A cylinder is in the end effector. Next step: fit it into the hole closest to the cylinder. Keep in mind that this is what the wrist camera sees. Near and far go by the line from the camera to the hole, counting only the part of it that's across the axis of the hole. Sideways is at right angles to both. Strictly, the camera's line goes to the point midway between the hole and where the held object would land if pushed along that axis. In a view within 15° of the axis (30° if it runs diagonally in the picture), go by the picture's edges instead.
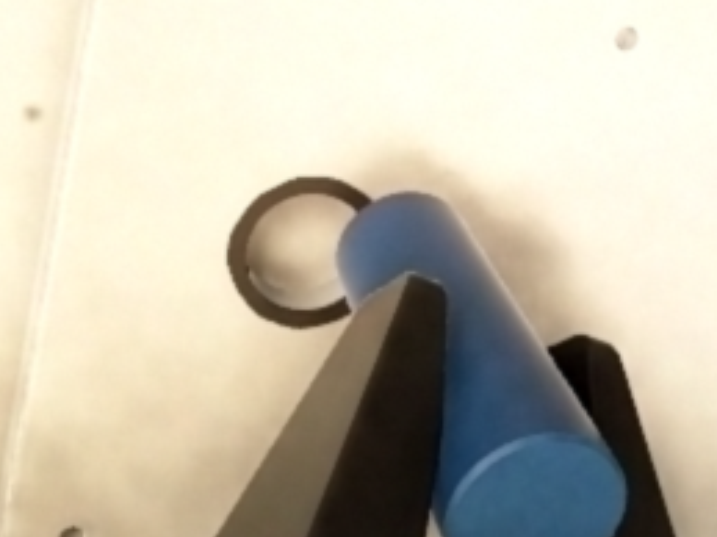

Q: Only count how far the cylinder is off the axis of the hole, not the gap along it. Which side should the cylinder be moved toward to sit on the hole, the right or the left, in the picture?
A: left
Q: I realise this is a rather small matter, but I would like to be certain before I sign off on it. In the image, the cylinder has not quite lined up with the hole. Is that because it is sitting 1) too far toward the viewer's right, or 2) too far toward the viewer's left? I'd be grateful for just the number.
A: 1
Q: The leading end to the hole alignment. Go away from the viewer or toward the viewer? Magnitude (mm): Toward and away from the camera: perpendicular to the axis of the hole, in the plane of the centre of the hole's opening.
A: 4.7 mm away
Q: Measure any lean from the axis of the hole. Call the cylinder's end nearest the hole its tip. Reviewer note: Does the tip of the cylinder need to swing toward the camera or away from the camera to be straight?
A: The tip needs to swing 5° away from the camera.
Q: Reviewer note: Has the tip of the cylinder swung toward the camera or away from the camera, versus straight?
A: The tip has swung 5° toward the camera.
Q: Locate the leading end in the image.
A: (402, 252)
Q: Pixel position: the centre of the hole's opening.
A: (309, 254)
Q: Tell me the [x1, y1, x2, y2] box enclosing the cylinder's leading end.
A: [334, 189, 468, 312]
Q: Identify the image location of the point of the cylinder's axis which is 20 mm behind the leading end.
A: (446, 339)
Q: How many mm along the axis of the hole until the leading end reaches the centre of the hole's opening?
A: 24.0 mm
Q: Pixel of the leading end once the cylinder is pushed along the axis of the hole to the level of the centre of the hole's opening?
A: (360, 189)
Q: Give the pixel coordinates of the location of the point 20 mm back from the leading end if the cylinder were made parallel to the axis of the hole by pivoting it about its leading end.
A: (447, 321)
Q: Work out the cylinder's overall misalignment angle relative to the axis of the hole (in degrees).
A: 6
